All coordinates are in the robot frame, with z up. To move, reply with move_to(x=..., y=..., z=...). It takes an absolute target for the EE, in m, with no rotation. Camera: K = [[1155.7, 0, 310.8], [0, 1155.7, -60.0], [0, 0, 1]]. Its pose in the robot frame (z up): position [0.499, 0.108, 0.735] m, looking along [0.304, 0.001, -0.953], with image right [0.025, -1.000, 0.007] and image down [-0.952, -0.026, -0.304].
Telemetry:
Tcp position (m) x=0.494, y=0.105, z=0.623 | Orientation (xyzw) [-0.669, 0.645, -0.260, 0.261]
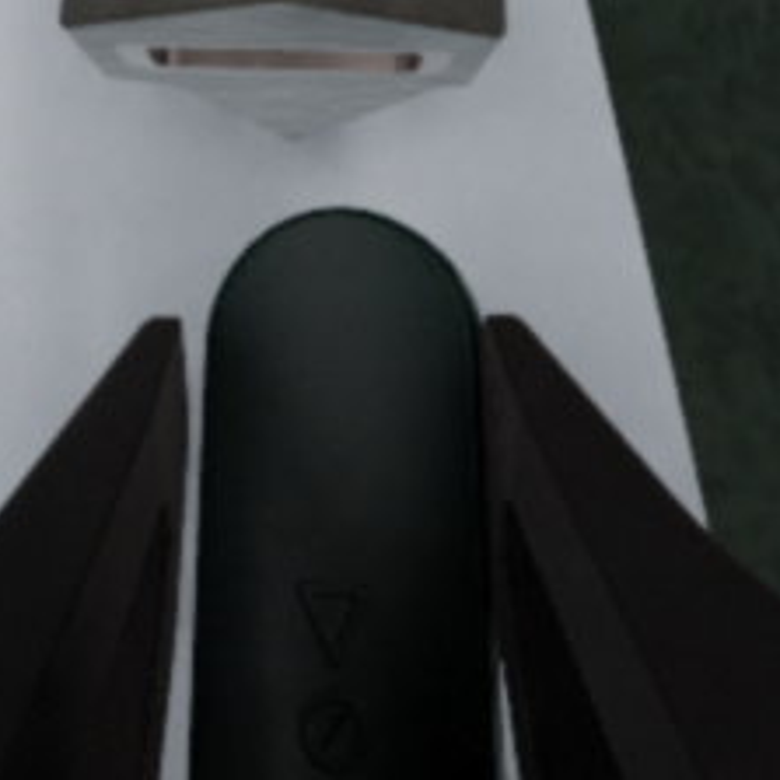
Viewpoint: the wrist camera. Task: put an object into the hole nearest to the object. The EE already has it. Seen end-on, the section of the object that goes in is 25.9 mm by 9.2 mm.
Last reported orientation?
[-0.669, 0.645, -0.260, 0.261]
